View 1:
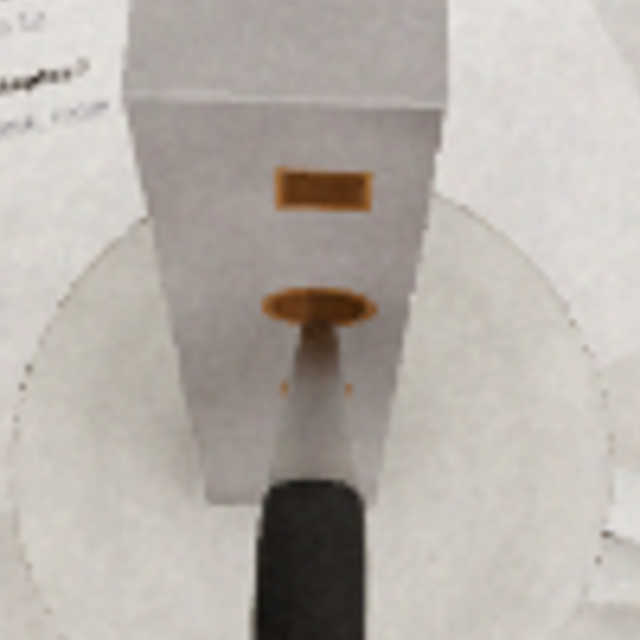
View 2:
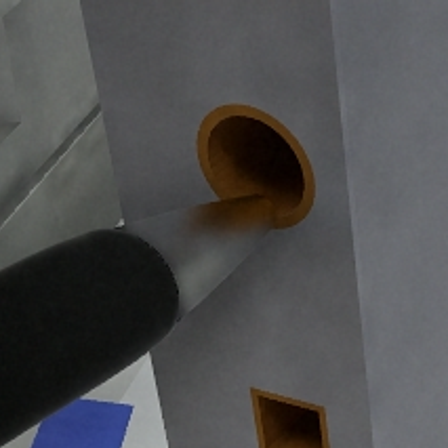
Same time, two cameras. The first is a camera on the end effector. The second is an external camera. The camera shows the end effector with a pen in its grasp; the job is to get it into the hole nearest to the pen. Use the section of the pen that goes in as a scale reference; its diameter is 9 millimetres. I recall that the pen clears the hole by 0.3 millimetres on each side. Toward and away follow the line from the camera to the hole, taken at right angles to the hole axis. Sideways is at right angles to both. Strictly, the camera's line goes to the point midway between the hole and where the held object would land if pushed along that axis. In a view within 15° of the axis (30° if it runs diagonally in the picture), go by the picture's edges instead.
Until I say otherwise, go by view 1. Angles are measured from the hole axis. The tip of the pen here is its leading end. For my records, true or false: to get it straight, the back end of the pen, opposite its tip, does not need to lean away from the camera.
False
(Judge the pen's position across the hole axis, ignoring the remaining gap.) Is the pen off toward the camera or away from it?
away
